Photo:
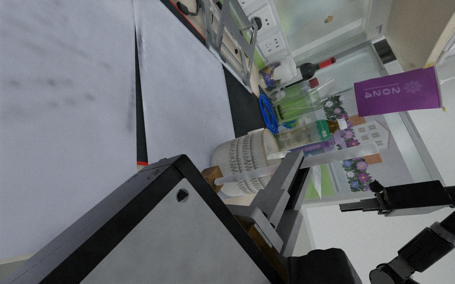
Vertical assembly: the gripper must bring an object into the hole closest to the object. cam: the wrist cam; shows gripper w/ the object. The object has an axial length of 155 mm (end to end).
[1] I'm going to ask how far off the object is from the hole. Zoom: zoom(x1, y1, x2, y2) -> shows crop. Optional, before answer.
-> zoom(160, 120, 260, 220)
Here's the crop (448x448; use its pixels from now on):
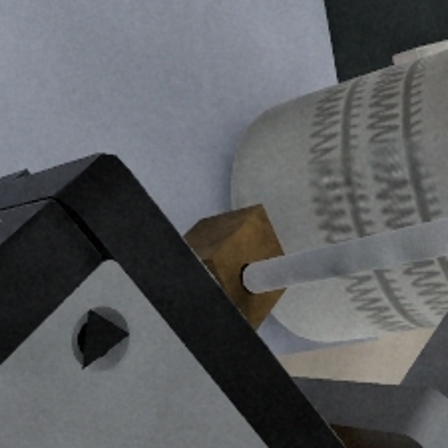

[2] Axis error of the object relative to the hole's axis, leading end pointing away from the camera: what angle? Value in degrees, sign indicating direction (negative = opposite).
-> 13

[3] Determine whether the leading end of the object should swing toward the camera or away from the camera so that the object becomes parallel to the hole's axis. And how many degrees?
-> toward, 13°

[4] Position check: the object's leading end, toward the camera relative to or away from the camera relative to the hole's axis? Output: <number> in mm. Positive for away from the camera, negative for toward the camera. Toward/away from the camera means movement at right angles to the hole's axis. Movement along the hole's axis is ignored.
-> -3

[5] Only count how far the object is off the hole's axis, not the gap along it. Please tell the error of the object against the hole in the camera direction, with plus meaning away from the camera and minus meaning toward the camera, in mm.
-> -3 mm
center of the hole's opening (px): (249, 279)
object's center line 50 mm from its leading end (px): (402, 246)
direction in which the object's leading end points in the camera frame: [-0.72, 0.29, 0.63]
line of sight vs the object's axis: 44°
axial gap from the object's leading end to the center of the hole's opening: 3 mm
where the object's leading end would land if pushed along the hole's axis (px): (241, 280)
